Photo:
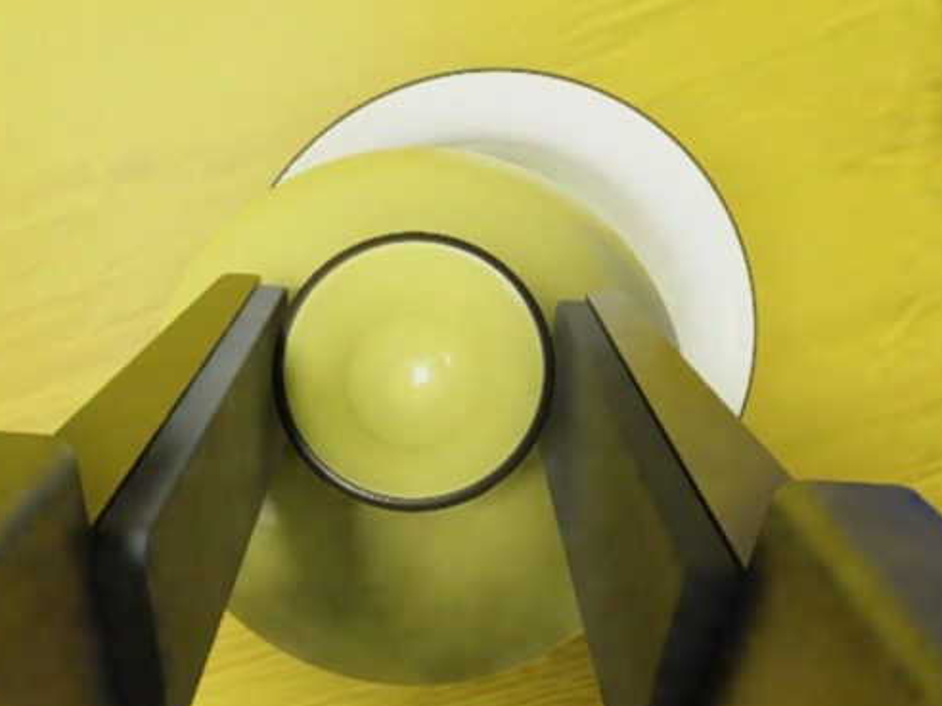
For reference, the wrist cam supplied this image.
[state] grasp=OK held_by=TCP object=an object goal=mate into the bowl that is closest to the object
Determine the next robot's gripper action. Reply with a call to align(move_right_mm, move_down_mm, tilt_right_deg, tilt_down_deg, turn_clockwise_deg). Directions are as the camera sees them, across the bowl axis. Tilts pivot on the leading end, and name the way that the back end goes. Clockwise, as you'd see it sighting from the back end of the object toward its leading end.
align(12.5, -5.2, 0, 17, 0)

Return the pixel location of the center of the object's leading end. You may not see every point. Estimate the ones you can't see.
(412, 411)

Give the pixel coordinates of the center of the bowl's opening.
(485, 357)

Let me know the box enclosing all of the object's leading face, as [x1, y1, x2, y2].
[148, 151, 685, 683]

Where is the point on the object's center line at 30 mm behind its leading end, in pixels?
(412, 372)

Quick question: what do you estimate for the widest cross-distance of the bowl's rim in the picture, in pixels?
516 px

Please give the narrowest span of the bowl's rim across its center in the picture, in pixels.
495 px

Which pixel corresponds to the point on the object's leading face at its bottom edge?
(408, 684)

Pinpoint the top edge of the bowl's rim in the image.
(494, 82)

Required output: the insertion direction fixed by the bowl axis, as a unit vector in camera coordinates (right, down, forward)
[0.05, -0.22, 0.97]

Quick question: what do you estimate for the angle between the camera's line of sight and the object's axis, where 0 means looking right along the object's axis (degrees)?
8°

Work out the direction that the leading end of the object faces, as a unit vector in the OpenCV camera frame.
[0.05, 0.07, 1.00]

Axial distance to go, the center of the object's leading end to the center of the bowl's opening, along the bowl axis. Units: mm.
Can't tell exactly when looking along the axis: about 16 to 30 mm. A look from the side would settle it.

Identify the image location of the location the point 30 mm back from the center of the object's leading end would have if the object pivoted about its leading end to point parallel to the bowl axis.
(412, 458)

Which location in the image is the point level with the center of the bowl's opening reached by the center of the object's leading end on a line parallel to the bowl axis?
(411, 387)

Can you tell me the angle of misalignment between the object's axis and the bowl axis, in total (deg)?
17°
